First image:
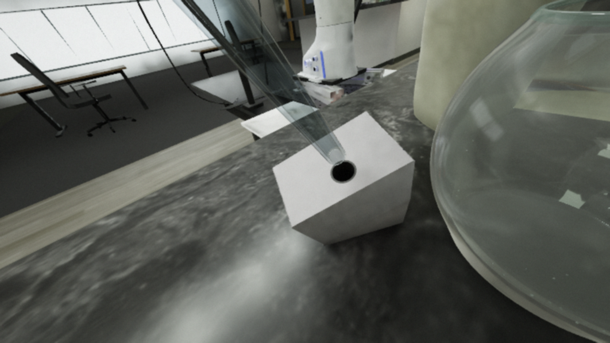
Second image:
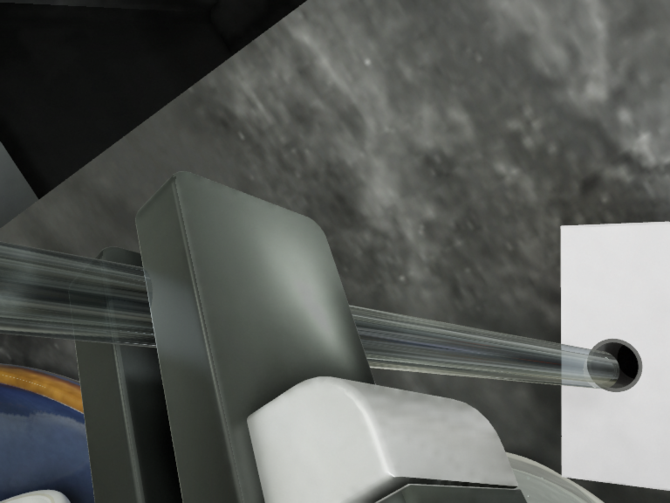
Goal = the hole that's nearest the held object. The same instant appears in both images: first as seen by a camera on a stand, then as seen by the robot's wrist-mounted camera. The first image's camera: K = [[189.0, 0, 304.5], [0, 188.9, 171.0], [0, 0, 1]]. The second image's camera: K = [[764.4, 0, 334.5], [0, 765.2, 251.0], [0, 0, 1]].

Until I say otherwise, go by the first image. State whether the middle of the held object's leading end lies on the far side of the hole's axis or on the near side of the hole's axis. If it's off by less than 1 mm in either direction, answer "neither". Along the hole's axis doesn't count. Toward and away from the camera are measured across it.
neither
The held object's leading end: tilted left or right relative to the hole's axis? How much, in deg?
5 deg right
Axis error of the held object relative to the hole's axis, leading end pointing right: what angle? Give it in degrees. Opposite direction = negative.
+5
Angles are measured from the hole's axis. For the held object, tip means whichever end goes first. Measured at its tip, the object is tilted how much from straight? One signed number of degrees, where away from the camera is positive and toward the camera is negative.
+11°
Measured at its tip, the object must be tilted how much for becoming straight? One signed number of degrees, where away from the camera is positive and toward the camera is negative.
-11°
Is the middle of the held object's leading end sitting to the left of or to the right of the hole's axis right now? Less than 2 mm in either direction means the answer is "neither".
neither
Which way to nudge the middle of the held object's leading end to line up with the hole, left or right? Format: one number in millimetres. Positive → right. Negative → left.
0
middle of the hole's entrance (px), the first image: (343, 171)
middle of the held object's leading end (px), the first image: (336, 156)
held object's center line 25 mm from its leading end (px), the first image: (311, 124)
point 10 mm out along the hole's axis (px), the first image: (337, 159)
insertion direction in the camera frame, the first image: [0.40, 0.47, 0.79]
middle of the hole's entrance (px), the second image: (614, 365)
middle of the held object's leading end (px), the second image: (601, 370)
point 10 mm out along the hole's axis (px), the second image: (604, 367)
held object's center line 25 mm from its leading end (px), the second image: (545, 362)
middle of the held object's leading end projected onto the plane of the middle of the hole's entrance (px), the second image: (614, 366)
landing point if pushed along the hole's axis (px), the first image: (343, 171)
